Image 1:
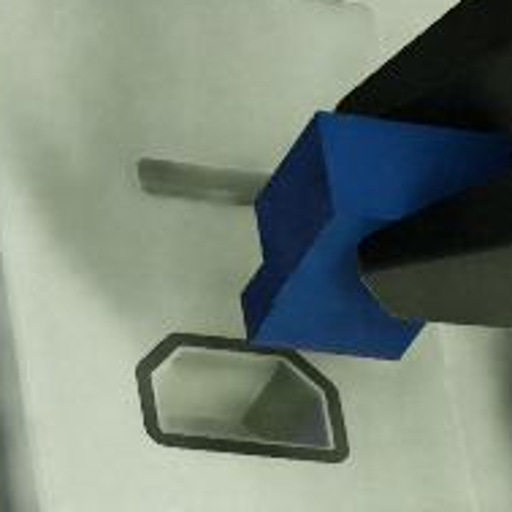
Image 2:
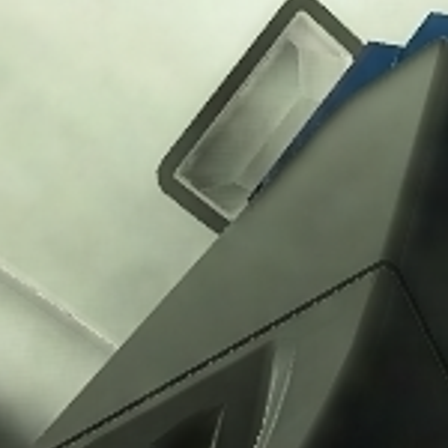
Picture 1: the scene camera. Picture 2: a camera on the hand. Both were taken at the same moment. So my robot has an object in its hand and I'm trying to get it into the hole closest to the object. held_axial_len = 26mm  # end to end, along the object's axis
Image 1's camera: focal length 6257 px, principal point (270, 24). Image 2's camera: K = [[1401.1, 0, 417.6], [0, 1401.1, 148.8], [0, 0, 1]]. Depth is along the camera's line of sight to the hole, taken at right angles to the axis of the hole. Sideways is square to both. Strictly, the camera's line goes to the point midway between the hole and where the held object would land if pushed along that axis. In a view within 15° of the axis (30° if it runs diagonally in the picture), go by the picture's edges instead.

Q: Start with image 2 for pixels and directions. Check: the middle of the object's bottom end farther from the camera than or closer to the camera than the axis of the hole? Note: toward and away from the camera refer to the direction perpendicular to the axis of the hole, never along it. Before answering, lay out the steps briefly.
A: Image 2: leading end at (342, 148), hole at (279, 126)
Image 1: leading end at (318, 319), hole at (240, 395)
Let g be the gap along the axis, d the offset away from image 2's camera, and s the offset downward in image 2
s ≈ -0.1 mm
In image 2 it looks 5.4 mm out along the axis: 0.43 g + 0.9 d = 5.4
In image 1 it looks 10.7 mm out along the axis: 0.67 g + 0.42 d + 0.62 s = 10.7
Solving: g = 17.6 mm, d = -2.4 mm
Answer: Closer
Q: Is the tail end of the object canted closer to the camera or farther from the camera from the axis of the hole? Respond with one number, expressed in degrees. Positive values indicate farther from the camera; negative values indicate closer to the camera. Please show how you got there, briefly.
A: Leading end at (342, 148)
10 mm back along its center line: (399, 168)
If it were straight, that would be at (400, 169)
The difference has a component of 1.1 px closer to the camera
At about 11.29 px/mm, that's 1.1 / 11.29 = 0.1 mm
Its tail end leans asin(0.1 / 10) = 1° that way, so its leading end points farther from the camera
Answer: -1
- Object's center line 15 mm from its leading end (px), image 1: (377, 236)
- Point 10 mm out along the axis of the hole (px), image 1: (278, 342)
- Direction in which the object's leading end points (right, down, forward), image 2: [-0.49, -0.15, 0.86]
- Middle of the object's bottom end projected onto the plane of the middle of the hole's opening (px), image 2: (257, 117)
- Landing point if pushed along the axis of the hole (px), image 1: (250, 415)
